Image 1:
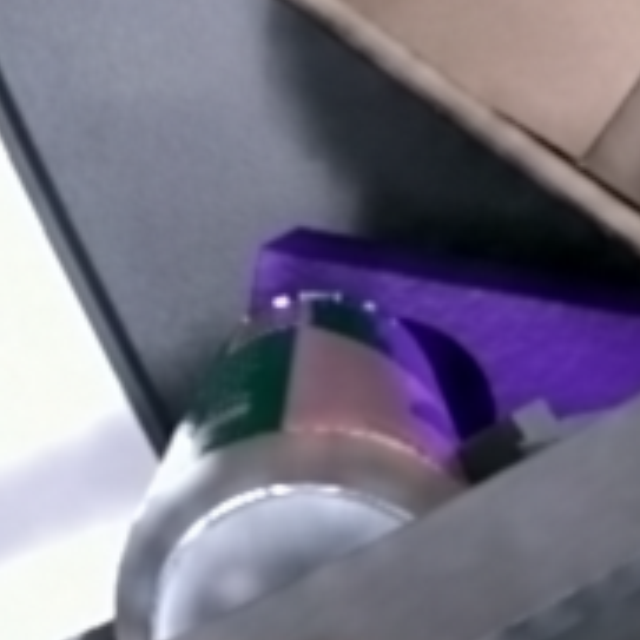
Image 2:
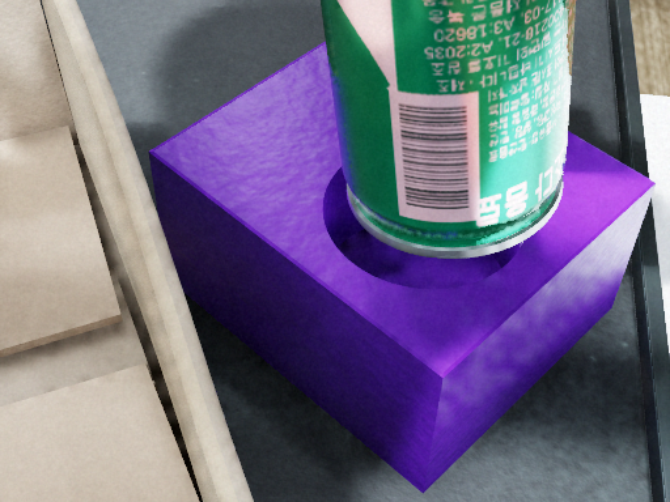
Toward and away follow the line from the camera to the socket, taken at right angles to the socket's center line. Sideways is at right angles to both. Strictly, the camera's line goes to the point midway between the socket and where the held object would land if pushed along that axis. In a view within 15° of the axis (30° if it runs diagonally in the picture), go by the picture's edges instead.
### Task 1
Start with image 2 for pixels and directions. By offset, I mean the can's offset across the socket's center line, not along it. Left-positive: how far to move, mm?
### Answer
6.3 mm
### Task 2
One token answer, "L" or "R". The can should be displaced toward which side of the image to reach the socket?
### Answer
L
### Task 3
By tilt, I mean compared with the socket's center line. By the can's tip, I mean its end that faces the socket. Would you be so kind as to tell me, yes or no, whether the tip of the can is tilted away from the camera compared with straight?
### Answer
No
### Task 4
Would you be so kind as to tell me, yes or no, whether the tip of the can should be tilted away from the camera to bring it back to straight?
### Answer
Yes
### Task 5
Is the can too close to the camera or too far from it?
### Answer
Too close
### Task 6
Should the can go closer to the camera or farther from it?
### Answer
Farther
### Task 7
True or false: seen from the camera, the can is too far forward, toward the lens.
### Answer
True
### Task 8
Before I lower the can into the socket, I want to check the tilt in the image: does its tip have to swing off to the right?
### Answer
No
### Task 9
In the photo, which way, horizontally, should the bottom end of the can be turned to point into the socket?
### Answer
Left
